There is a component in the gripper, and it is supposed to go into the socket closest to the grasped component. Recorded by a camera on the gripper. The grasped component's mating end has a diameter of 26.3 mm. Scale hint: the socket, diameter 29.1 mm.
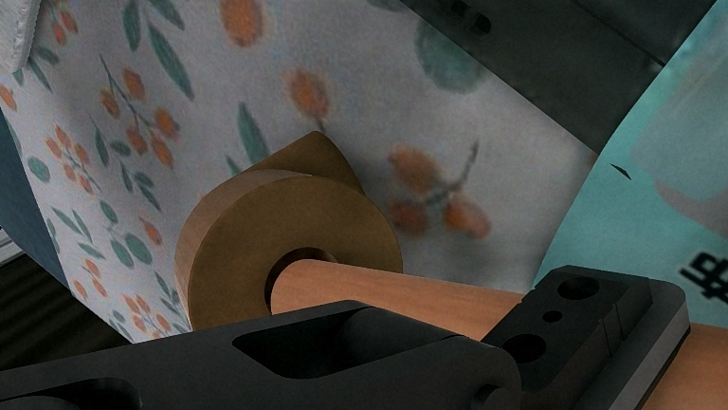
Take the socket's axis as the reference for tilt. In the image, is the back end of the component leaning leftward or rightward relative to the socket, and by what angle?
Rightward, 16°
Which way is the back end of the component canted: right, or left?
It's canted right.
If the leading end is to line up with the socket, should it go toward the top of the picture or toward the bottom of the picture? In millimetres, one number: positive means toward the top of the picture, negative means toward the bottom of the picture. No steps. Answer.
2
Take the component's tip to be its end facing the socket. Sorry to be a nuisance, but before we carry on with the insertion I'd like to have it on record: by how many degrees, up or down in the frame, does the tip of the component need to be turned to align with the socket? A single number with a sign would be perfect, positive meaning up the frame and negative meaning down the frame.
+4°
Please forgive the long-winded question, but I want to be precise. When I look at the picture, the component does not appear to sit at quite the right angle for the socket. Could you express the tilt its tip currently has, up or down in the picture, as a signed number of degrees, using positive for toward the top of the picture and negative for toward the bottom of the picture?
-4°
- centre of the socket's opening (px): x=305, y=288
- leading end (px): x=300, y=296
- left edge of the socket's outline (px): x=264, y=293
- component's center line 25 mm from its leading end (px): x=347, y=309
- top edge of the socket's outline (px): x=305, y=247
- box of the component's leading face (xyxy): [268, 259, 329, 333]
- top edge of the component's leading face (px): x=298, y=259
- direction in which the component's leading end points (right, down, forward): [-0.66, -0.02, 0.75]
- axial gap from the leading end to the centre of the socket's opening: 3 mm
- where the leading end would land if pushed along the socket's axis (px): x=297, y=294
